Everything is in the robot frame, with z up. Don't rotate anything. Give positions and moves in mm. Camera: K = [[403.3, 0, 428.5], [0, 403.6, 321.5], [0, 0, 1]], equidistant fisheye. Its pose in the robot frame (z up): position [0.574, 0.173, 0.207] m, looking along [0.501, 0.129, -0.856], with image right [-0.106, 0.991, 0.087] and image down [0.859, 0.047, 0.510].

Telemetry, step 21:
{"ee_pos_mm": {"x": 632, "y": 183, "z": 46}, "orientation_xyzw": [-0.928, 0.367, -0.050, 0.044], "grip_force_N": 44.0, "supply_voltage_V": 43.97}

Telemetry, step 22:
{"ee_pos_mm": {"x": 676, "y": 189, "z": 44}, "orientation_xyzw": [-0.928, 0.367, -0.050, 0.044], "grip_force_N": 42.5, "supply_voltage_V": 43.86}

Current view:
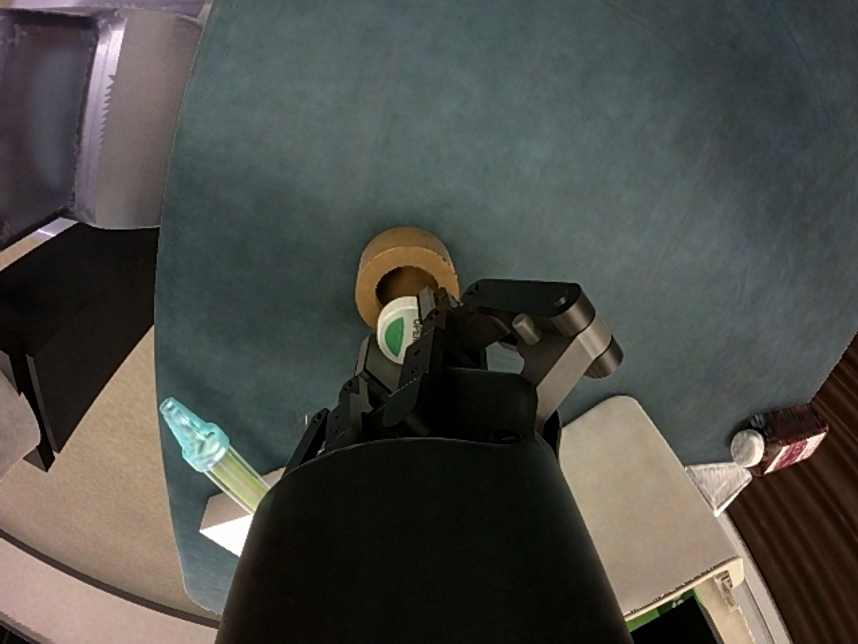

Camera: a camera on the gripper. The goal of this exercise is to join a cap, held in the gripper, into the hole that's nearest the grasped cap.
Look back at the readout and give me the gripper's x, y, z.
{"x": 676, "y": 189, "z": 44}
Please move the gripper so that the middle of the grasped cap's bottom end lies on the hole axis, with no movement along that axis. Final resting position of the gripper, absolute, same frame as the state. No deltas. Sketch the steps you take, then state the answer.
Now at {"x": 676, "y": 189, "z": 44}
Move by {"x": -14, "y": -2, "z": 0}
x: 676 - 14 = 662
y: 189 - 2 = 187
z: 44 + 0 = 44
Final answer: {"x": 662, "y": 187, "z": 44}
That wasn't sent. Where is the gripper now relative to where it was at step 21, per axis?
{"x": 44, "y": 6, "z": -2}
